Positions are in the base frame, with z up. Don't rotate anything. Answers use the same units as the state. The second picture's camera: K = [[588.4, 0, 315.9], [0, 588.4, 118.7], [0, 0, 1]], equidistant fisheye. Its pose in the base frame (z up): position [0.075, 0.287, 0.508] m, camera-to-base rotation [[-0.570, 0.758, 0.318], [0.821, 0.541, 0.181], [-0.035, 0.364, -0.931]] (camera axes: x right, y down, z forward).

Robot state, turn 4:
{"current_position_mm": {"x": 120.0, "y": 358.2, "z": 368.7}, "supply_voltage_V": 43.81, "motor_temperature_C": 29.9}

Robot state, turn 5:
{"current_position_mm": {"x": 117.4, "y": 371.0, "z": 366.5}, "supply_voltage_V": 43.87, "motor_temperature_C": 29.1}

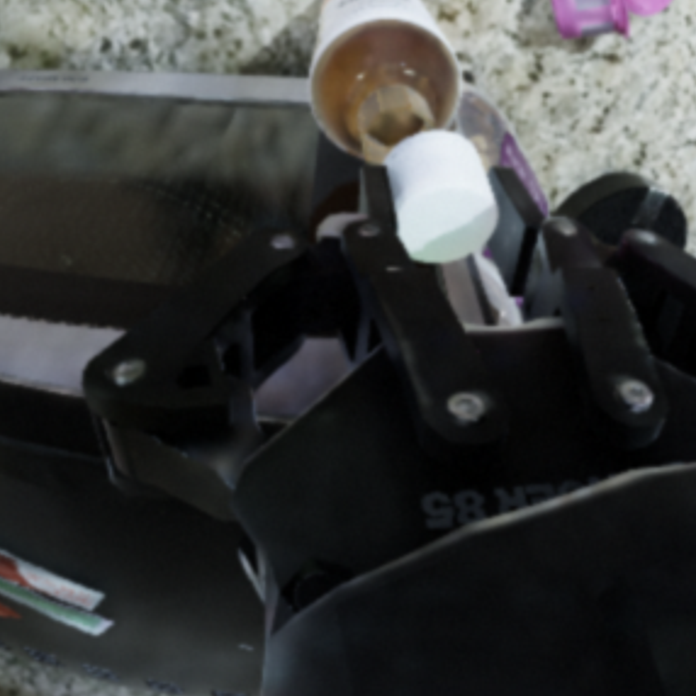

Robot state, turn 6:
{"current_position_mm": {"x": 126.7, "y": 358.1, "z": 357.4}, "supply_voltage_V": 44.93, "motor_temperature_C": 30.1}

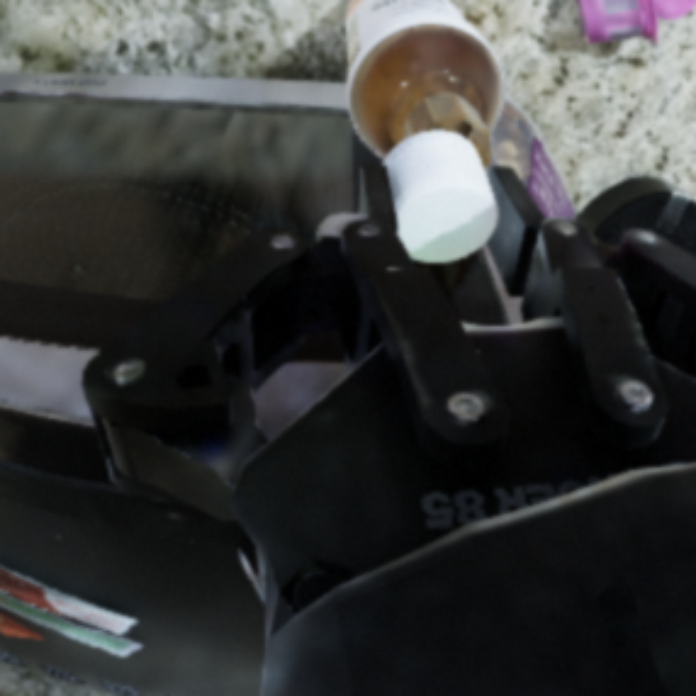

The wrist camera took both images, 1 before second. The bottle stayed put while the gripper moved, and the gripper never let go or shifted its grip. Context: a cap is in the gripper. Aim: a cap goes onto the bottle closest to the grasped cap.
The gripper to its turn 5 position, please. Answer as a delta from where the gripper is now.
{"x": -9.3, "y": 12.9, "z": 9.1}
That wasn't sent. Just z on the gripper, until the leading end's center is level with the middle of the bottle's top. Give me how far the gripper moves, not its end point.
{"x": 0.0, "y": 0.0, "z": -7.1}
